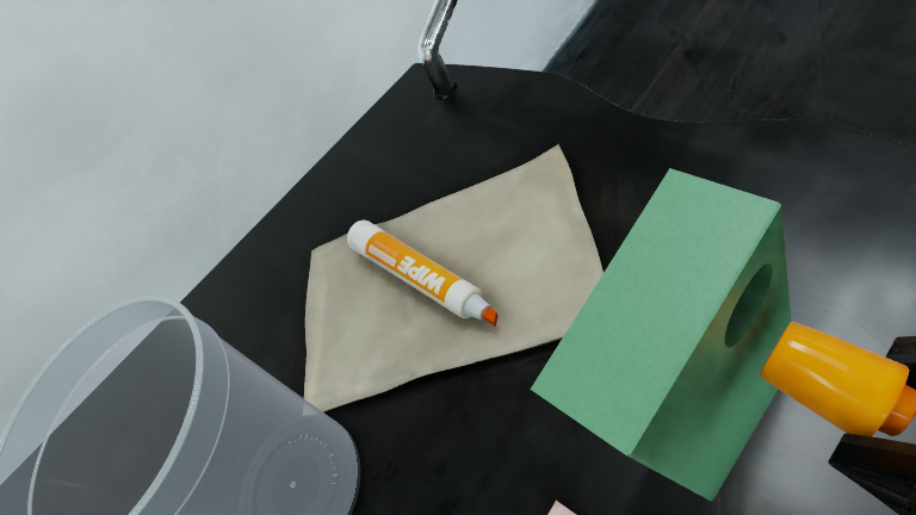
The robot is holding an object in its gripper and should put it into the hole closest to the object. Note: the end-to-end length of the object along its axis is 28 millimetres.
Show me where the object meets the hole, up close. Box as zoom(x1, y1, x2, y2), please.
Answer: zoom(636, 170, 916, 450)
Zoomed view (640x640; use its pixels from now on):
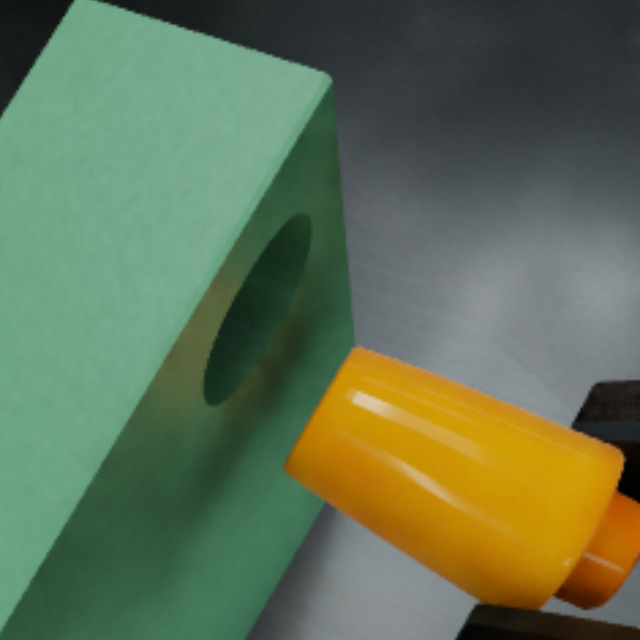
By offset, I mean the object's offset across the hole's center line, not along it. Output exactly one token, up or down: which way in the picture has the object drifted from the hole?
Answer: down
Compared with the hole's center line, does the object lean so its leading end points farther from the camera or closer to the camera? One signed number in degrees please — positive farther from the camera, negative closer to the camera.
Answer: -8
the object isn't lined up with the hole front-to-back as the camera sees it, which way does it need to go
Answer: forward, toward the camera
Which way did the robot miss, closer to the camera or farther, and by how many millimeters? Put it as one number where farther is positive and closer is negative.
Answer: +12 mm
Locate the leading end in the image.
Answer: (317, 407)
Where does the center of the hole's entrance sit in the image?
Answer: (258, 311)
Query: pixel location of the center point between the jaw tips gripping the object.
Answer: (605, 582)
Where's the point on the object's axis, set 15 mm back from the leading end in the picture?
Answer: (474, 488)
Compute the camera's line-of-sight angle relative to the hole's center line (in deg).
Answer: 78
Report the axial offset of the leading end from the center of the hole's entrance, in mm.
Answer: 6
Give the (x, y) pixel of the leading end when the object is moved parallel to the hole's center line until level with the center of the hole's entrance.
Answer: (254, 378)
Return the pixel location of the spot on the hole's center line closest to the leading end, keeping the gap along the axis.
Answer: (326, 341)
